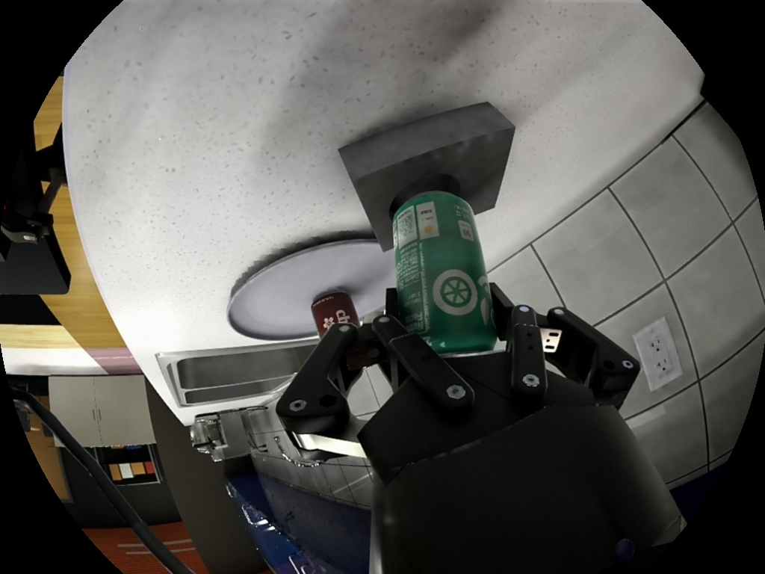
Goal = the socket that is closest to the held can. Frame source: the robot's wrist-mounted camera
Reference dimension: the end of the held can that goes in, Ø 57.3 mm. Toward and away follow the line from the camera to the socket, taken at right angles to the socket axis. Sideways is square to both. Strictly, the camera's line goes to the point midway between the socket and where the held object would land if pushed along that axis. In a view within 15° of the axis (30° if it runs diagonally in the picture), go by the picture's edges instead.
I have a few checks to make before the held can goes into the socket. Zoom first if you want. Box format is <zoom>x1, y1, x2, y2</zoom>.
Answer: <zoom>260, 140, 580, 460</zoom>
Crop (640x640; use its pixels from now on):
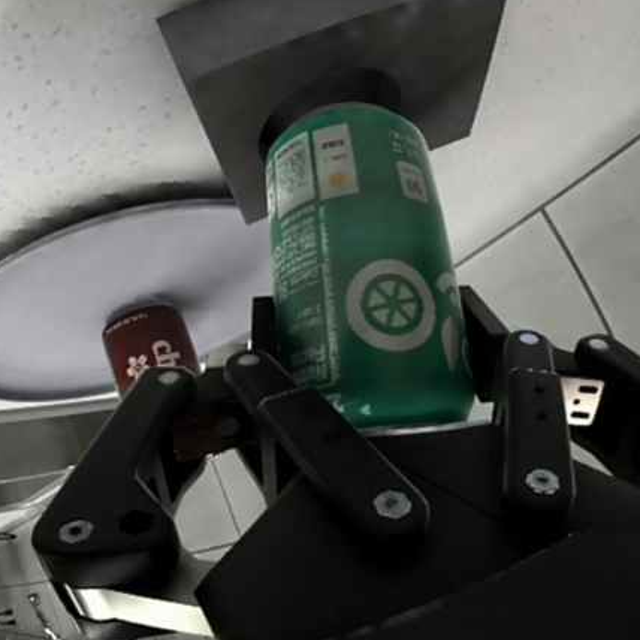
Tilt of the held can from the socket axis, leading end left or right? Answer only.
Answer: right
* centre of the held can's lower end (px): (344,143)
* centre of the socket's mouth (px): (331,125)
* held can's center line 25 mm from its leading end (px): (353,202)
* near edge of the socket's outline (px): (306,83)
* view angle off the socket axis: 57°
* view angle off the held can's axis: 53°
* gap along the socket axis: 9.5 mm
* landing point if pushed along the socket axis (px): (333,124)
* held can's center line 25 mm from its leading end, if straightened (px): (375,199)
